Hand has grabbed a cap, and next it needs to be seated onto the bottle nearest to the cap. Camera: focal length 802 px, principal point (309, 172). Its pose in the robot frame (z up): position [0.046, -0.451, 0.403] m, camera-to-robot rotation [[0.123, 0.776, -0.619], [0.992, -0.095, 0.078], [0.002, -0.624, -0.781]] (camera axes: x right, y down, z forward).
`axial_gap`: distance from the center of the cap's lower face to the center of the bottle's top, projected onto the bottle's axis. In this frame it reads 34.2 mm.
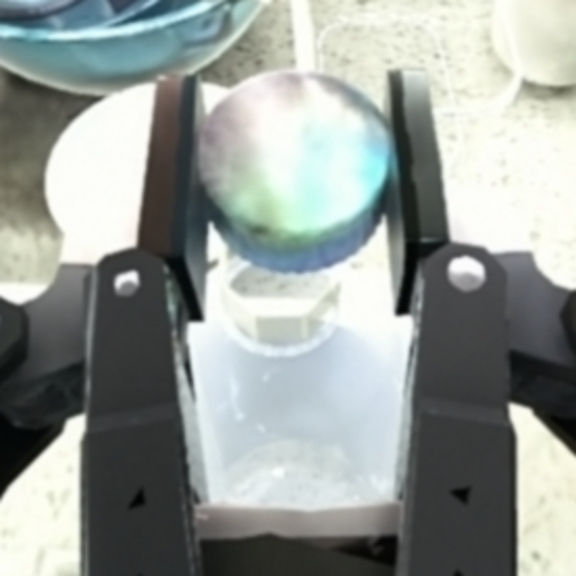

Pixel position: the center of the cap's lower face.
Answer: (296, 189)

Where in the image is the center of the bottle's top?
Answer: (279, 261)

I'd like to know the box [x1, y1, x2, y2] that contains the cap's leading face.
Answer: [204, 113, 388, 275]

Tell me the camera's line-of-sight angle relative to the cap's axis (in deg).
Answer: 29

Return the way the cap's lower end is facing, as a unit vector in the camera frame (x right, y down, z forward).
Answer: [-0.01, 0.50, 0.87]

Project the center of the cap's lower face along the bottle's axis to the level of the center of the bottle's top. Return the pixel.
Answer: (298, 285)

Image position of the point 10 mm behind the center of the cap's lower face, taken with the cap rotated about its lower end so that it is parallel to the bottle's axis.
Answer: (295, 154)

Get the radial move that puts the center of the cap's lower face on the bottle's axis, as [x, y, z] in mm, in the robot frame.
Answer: [-6.5, -3.5, 0.0]

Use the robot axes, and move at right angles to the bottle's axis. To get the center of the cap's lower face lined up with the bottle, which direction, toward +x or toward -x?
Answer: -x

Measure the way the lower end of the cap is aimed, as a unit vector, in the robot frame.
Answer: [-0.15, 0.01, -0.99]

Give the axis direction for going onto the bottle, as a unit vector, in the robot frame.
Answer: [0.00, 0.00, -1.00]

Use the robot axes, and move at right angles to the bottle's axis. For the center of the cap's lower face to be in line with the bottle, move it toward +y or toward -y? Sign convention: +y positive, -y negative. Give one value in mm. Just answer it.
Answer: -4

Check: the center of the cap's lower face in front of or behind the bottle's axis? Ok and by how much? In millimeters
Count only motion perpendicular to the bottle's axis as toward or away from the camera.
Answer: 6 mm in front

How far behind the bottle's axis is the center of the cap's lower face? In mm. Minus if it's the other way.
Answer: -6

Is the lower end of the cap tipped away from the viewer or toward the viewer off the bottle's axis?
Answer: away

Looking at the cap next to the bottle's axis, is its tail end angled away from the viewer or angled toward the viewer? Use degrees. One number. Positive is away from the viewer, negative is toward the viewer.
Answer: -9
